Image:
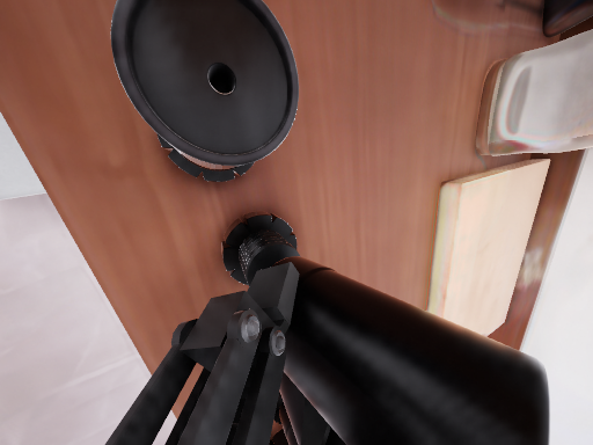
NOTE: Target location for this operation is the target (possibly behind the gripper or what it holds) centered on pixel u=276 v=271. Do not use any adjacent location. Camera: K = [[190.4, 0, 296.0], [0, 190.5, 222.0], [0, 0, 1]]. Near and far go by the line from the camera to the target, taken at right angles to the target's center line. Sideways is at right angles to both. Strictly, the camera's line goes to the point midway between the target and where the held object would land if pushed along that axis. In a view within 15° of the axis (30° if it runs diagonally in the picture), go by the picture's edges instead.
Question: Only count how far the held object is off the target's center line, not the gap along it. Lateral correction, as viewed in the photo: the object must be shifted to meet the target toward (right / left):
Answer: Right
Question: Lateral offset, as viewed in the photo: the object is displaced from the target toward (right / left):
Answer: Left
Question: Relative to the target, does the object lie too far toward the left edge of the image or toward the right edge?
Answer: It lies too far toward the left edge.
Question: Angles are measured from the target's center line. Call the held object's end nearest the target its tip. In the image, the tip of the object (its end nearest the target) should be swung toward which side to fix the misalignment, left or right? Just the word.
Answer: right
